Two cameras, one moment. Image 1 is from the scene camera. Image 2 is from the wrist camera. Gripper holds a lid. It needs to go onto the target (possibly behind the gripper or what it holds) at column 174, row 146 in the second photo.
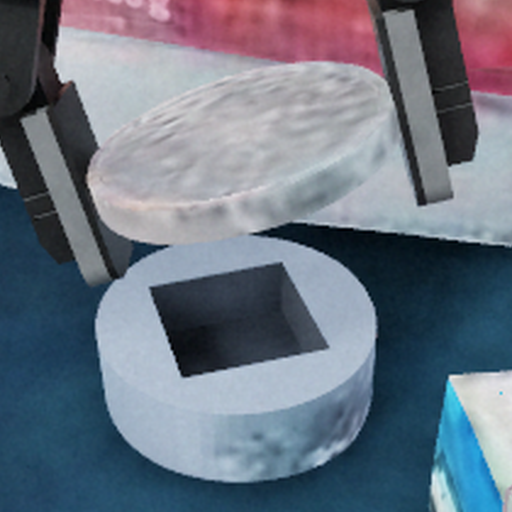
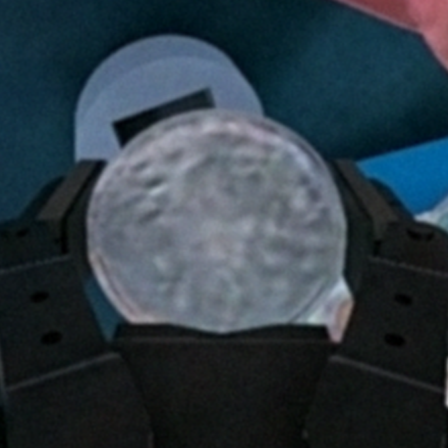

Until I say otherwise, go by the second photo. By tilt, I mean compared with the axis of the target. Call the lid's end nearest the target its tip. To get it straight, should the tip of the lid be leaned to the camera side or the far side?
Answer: Lean it 10° to the camera side.
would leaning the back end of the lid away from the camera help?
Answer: yes
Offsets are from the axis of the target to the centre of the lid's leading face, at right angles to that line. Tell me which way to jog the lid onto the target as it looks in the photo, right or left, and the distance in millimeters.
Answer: Left, 2.8 millimeters
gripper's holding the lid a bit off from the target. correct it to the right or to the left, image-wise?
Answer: to the left
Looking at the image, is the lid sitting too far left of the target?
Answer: No
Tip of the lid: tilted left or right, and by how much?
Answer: Right by 12°
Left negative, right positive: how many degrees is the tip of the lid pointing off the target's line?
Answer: 12°
